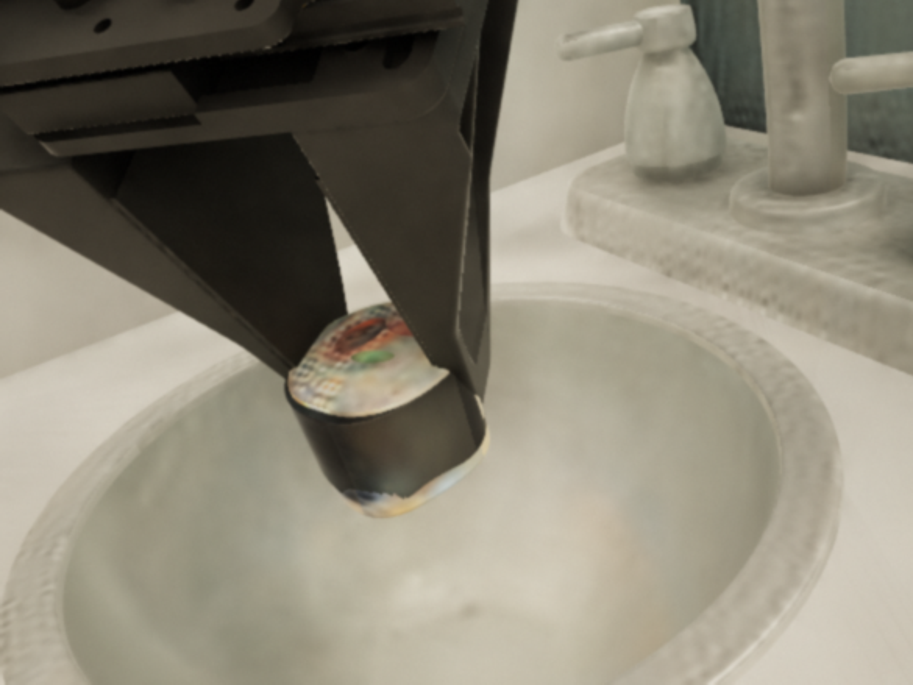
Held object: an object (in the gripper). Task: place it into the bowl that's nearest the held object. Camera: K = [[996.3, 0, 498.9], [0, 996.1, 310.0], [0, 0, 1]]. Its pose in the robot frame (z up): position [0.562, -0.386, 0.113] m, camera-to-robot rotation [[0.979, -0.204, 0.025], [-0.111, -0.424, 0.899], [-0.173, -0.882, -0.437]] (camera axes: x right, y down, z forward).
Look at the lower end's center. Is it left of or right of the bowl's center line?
Left
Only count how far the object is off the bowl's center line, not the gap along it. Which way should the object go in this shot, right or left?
It should go right.
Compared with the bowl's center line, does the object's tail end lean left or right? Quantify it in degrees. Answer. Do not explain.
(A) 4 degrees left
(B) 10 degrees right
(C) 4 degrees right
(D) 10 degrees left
A
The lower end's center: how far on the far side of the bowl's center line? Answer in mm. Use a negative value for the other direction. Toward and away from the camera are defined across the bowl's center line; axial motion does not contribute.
-6.8
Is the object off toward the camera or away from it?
toward
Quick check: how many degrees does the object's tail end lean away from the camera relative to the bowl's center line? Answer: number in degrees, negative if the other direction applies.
-6
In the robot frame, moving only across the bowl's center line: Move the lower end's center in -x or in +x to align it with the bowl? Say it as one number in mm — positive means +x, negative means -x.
0.9
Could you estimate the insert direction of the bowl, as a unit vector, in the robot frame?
[0.00, 0.00, -1.00]
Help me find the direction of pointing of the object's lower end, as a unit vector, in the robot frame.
[0.06, 0.12, -0.99]
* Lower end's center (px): (408, 457)
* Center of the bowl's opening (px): (417, 456)
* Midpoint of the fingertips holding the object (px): (410, 386)
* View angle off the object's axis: 51 degrees
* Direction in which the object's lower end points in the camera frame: [0.22, 0.81, 0.54]
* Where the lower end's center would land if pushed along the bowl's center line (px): (413, 477)
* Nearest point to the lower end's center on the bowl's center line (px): (412, 437)
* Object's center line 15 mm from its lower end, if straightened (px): (391, 391)
